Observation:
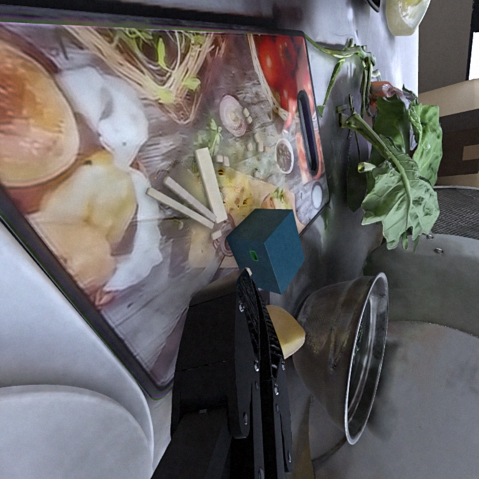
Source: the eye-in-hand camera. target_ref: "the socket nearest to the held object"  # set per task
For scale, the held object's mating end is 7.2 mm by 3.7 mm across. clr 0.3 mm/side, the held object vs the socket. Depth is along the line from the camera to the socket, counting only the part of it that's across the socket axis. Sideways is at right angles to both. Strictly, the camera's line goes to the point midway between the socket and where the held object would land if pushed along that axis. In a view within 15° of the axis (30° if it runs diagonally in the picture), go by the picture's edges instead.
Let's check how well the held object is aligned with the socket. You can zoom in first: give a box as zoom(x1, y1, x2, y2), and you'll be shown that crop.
zoom(190, 210, 290, 310)
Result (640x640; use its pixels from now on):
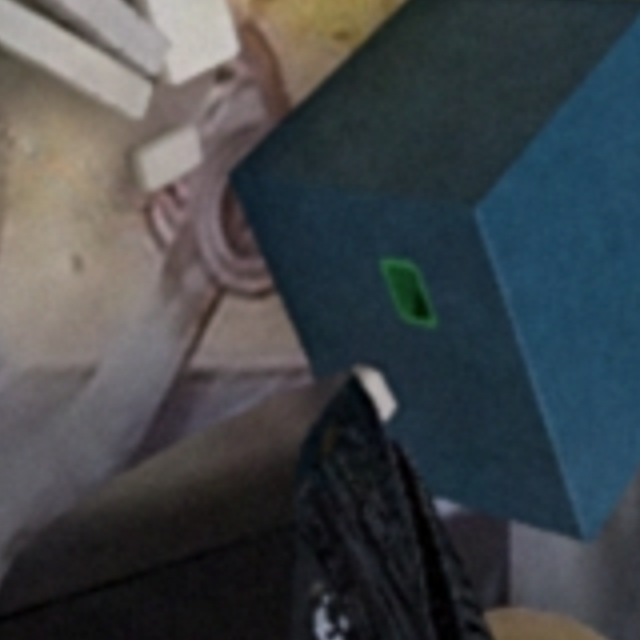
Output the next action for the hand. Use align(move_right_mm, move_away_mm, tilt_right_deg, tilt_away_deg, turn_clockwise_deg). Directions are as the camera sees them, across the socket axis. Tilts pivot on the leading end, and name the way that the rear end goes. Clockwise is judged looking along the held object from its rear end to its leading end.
align(-3.9, -2.0, 0, -8, 0)
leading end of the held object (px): (377, 383)
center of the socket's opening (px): (408, 292)
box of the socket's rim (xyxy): [383, 263, 433, 321]
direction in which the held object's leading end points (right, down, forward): [0.61, -0.65, 0.45]
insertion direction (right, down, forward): [0.57, -0.59, 0.57]
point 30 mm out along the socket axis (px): (255, 472)
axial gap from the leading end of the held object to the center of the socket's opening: 1.09 cm
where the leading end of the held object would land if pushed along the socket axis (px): (428, 321)
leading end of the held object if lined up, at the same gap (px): (356, 353)
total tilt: 8°
